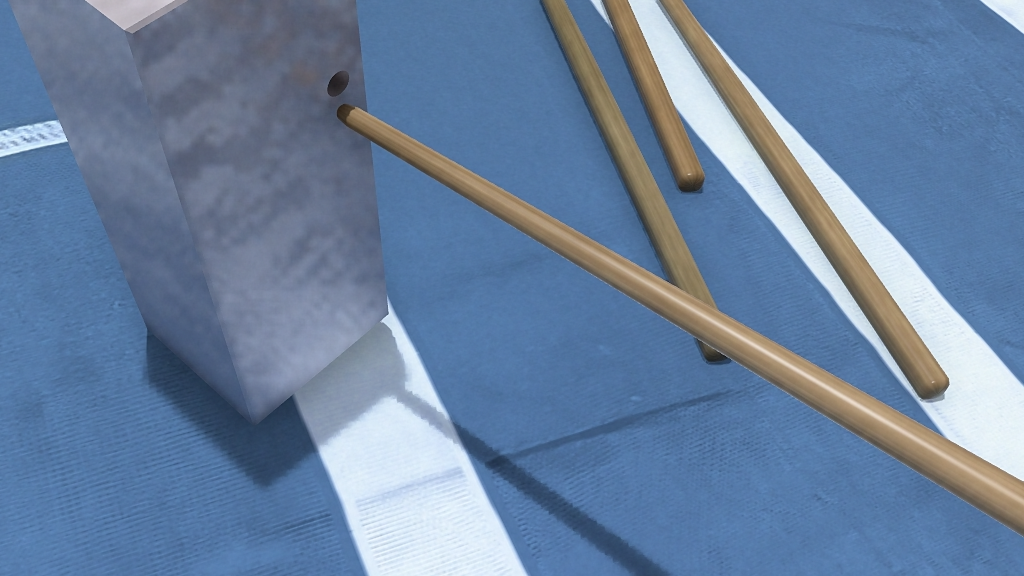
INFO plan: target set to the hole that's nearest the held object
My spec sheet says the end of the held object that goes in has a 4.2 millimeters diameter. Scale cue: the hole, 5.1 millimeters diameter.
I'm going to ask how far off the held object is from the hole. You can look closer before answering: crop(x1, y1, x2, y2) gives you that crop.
crop(290, 50, 500, 260)
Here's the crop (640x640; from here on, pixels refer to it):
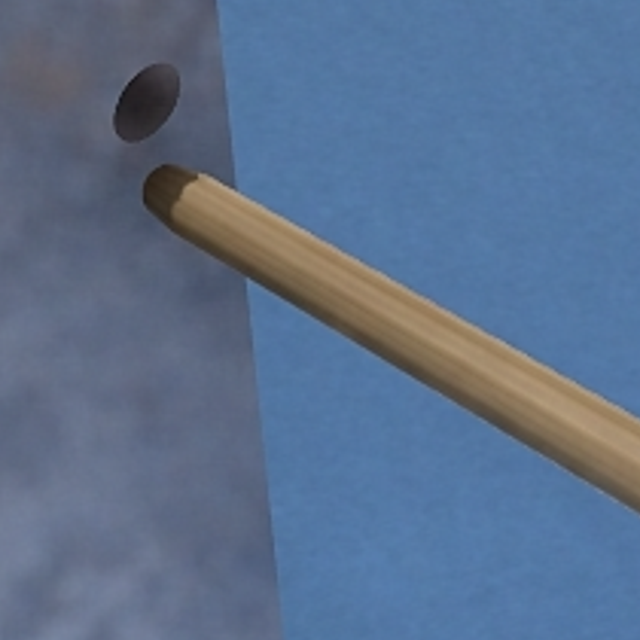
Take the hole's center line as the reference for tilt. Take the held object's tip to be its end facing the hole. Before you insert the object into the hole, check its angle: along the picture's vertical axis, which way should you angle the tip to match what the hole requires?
Up
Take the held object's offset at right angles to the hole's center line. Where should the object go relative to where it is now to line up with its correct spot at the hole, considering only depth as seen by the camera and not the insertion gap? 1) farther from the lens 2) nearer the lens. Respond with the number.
2
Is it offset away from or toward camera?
Away
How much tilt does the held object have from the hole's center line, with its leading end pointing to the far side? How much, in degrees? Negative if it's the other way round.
-1.0
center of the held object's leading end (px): (153, 182)
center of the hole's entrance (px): (147, 102)
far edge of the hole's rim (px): (168, 118)
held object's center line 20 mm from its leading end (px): (419, 338)
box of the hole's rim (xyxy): [113, 62, 180, 142]
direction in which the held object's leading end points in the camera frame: [-0.79, -0.49, 0.36]
